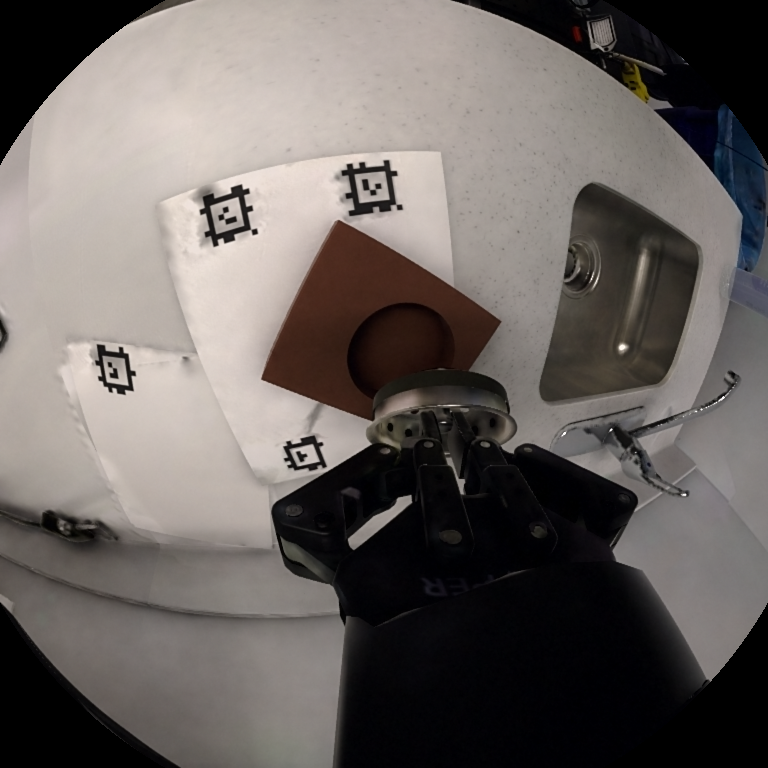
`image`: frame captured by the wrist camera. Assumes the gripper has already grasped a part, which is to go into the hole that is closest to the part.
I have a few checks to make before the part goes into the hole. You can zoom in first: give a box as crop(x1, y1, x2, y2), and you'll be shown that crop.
crop(270, 250, 490, 470)
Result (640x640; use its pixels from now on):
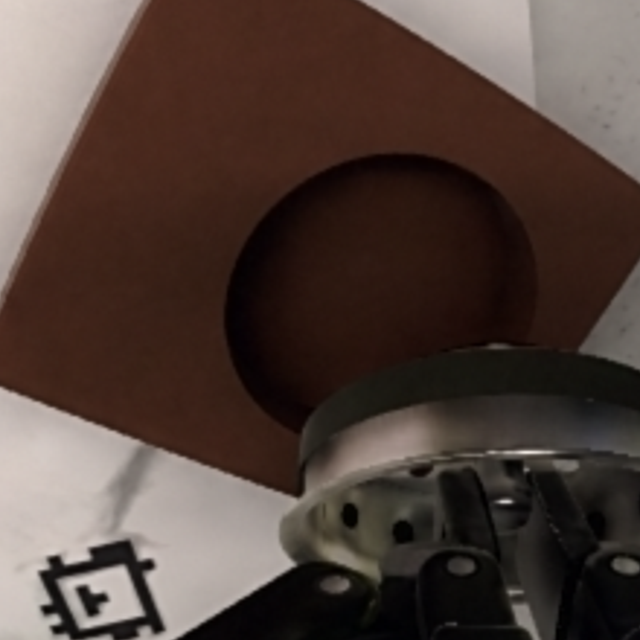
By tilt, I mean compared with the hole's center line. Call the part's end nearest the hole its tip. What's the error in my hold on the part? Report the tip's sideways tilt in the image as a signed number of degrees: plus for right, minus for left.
13°
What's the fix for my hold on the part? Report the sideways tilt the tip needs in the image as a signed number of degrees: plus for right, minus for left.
-13°
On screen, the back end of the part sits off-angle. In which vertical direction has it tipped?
Down
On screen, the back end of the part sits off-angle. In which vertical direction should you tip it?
Up
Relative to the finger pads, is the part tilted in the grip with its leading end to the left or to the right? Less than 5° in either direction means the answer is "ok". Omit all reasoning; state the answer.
ok
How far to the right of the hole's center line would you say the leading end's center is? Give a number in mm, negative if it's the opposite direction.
10.3
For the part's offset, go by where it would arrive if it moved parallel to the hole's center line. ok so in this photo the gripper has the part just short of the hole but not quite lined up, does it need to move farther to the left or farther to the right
farther to the left
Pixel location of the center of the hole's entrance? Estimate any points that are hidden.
x=387, y=311
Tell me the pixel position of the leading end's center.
x=493, y=397
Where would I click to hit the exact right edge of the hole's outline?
x=536, y=299
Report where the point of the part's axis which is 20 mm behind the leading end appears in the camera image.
x=497, y=490
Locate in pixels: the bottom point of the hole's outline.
x=382, y=447
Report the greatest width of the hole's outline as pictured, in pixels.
323
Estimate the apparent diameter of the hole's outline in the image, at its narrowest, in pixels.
283
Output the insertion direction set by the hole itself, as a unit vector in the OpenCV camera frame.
[-0.21, -0.49, 0.85]
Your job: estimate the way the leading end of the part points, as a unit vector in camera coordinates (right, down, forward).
[0.04, -0.87, 0.49]
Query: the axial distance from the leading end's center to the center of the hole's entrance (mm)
43.8
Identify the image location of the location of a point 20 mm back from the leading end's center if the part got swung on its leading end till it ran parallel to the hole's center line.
x=532, y=452
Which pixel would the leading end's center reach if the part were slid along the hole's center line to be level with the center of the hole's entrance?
x=428, y=308
